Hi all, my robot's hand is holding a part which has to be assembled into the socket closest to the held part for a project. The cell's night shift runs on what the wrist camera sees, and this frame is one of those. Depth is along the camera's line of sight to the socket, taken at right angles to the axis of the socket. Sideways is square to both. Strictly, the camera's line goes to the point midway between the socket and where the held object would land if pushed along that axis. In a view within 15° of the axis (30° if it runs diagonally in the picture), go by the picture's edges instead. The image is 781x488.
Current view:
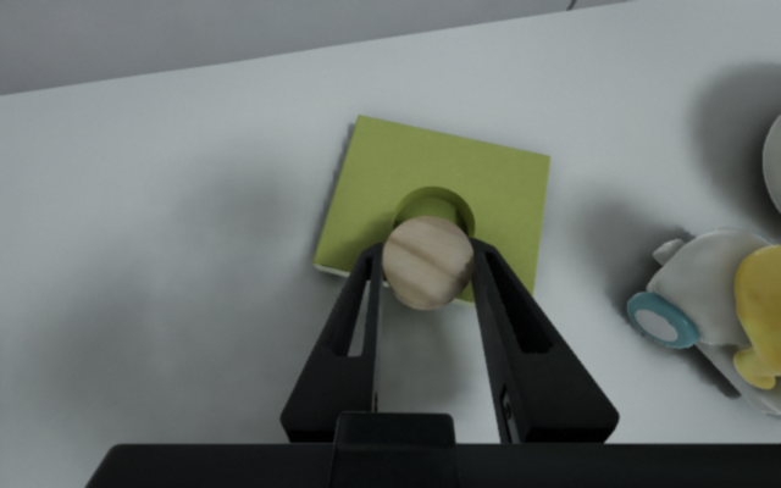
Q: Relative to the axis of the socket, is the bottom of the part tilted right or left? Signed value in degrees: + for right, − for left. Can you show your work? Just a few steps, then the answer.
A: Bottom at (424, 270)
20 mm back along its center line: (427, 259)
If it were straight, that would be at (431, 259)
The difference has a component of 3.4 px left
At about 2.94 px/mm, that's 3.4 / 2.94 = 1.2 mm
Its tail end leans asin(1.2 / 20) = 3° that way, so its bottom points right
Answer: 3
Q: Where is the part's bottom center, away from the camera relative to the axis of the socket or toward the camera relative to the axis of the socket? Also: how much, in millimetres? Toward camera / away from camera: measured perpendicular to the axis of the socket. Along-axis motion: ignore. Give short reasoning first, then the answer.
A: Bottom at (424, 270), socket at (433, 224)
Gap along the axis ≈ 6.7 mm
Pushed straight in, it lands at (423, 273)
Its miss has a component of 49.1 px toward the camera
Scale that way ≈ 2.23 px/mm
Offset = 49.1 / 2.23 = 22.0 mm
Answer: Toward, 22.0 mm
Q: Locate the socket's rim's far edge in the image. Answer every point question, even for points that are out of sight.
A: (450, 190)
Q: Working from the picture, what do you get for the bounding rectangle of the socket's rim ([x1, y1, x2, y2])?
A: [392, 186, 474, 264]
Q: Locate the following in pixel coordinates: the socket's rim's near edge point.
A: (416, 260)
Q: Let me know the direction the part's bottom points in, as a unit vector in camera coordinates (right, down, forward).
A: [0.05, 0.27, 0.96]
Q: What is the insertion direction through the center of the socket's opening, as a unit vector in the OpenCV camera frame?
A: [-0.01, 0.26, 0.96]
